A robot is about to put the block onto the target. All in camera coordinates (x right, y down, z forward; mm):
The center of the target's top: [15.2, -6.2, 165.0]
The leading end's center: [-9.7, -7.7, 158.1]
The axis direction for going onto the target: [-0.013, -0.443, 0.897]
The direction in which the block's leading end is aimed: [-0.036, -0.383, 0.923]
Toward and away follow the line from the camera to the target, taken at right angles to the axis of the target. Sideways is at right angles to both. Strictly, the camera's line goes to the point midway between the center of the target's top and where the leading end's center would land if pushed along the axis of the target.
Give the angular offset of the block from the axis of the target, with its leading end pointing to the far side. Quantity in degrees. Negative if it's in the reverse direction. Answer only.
4
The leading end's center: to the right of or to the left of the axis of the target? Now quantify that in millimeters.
Left, 24.6 mm
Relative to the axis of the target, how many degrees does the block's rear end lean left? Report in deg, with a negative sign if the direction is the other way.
-2
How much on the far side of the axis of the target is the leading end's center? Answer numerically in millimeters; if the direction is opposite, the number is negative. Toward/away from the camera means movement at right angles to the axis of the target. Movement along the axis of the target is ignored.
-6.2
